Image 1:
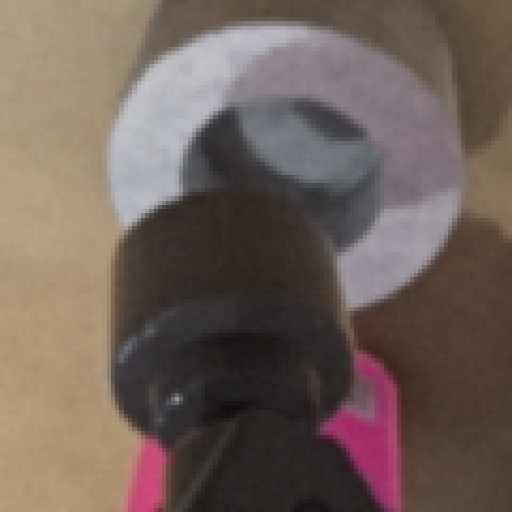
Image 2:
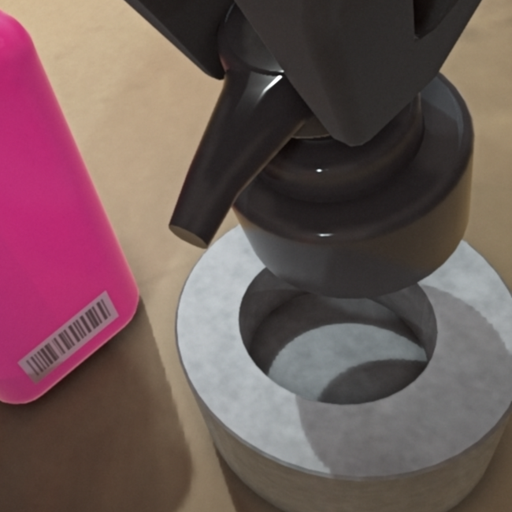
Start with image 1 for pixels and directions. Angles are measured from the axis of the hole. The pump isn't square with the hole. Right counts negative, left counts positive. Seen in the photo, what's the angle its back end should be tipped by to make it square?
10°

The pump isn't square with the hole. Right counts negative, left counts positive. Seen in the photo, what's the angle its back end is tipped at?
-10°

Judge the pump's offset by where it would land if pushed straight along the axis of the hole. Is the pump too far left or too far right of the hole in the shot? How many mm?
Left, 7.4 mm

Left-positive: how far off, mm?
7.4 mm

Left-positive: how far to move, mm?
-7.4 mm

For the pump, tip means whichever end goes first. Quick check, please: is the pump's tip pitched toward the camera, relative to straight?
Yes

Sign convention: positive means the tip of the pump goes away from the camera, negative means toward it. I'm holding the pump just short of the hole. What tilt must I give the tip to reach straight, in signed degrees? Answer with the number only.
3

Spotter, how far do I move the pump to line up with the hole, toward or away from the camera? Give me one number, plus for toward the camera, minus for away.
-1.4 mm

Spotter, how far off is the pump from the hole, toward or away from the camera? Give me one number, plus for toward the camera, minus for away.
+1.4 mm

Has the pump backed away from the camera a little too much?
No
